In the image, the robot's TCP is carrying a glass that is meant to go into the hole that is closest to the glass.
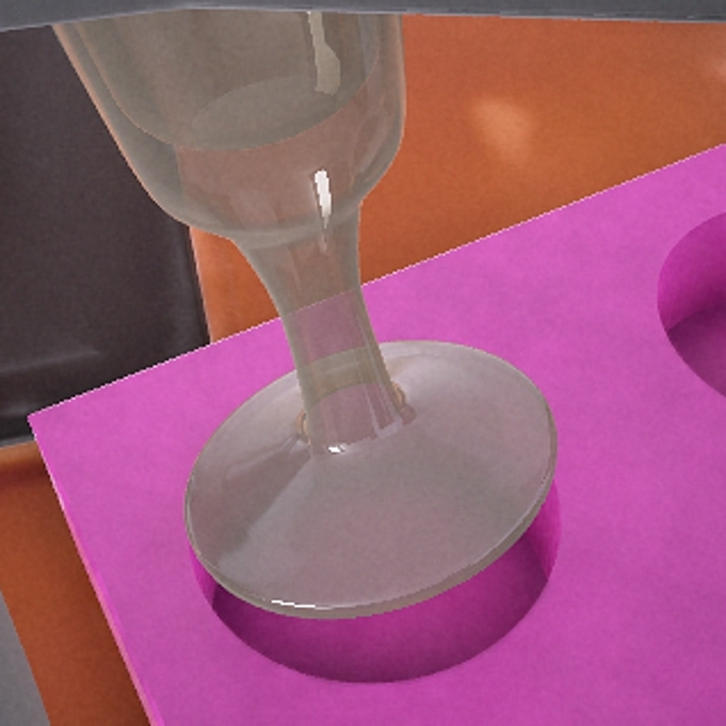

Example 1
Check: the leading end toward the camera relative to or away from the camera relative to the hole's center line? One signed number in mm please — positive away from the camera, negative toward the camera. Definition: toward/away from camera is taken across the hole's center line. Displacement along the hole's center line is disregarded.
-0.4
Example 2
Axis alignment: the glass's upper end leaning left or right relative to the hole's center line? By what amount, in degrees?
10.6° left
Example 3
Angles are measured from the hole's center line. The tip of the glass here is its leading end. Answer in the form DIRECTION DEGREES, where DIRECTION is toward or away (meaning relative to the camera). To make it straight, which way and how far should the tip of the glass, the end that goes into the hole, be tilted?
away 11.6
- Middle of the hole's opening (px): (374, 511)
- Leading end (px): (371, 472)
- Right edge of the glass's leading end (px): (556, 431)
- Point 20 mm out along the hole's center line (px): (366, 399)
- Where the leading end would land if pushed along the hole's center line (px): (374, 514)
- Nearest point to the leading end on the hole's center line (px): (371, 469)
